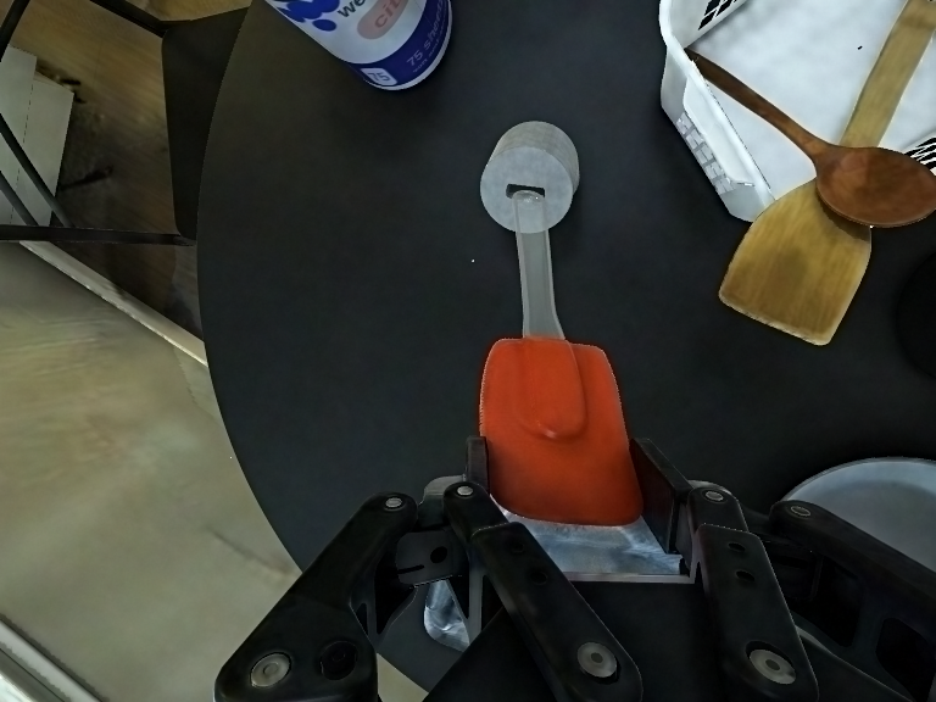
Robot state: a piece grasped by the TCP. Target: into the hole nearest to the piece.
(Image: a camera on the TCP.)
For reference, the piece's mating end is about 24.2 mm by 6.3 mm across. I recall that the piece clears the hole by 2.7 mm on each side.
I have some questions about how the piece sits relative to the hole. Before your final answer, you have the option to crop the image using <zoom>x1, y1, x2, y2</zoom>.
<zoom>470, 150, 600, 280</zoom>
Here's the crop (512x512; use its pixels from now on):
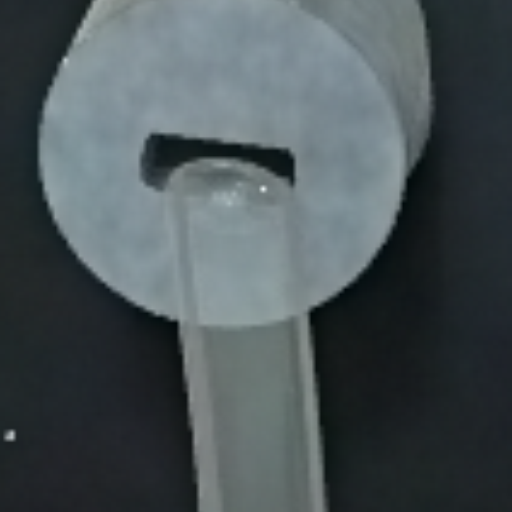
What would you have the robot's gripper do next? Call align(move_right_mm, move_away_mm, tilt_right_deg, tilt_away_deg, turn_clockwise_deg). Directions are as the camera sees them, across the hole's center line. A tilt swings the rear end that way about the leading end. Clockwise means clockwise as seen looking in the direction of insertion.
align(-1.0, 2.4, -11, 8, -3)
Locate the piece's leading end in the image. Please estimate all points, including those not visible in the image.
(223, 168)
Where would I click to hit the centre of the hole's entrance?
(217, 170)
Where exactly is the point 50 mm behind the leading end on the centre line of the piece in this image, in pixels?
(240, 295)
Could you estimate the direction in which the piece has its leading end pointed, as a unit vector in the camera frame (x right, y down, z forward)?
[0.04, -0.69, 0.73]
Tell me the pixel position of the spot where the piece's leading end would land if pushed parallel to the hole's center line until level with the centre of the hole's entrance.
(226, 160)
